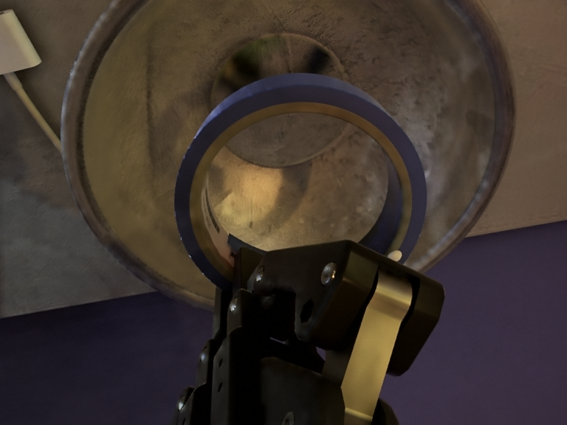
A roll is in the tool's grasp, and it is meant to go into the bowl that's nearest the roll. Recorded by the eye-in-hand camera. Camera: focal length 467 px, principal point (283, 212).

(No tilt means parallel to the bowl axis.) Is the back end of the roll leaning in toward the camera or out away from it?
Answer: toward
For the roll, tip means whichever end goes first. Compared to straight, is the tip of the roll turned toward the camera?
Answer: No
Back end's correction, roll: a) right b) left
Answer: a
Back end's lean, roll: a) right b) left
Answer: b
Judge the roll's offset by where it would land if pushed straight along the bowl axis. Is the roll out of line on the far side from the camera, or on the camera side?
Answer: On the camera side, 3.9 mm.
